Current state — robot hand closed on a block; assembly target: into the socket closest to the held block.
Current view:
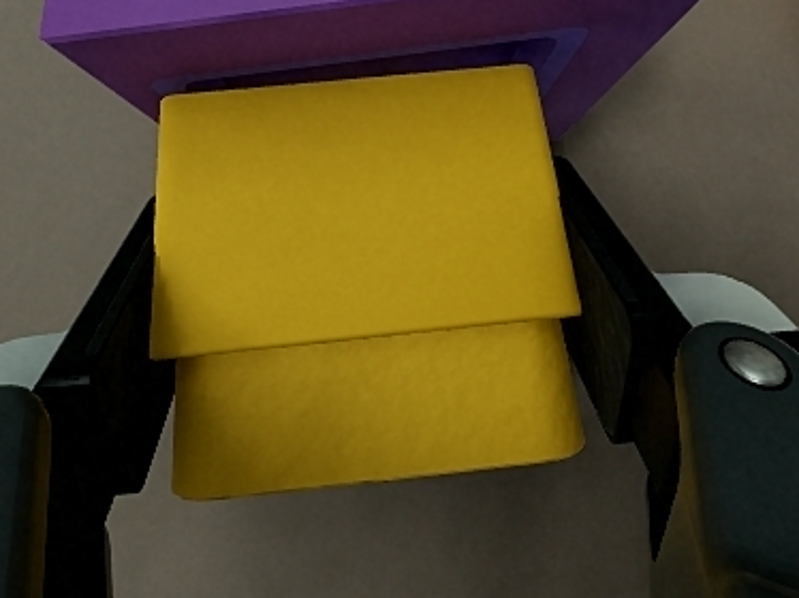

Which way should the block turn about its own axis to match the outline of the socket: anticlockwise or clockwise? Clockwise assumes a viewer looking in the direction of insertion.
anticlockwise
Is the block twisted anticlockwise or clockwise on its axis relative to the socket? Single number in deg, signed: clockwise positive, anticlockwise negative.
2
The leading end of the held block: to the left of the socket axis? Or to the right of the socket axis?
left
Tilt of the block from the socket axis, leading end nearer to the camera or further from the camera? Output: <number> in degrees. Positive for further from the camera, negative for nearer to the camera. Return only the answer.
0
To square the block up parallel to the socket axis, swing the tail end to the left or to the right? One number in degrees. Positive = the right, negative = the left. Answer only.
1
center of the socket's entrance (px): (375, 94)
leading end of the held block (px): (352, 110)
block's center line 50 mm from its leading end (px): (377, 412)
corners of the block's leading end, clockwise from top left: (154, 95), (537, 61), (496, 121), (212, 147)
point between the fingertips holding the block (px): (363, 202)
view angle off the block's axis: 70°
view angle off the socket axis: 68°
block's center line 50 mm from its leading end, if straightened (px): (385, 412)
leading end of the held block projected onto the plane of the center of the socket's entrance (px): (351, 97)
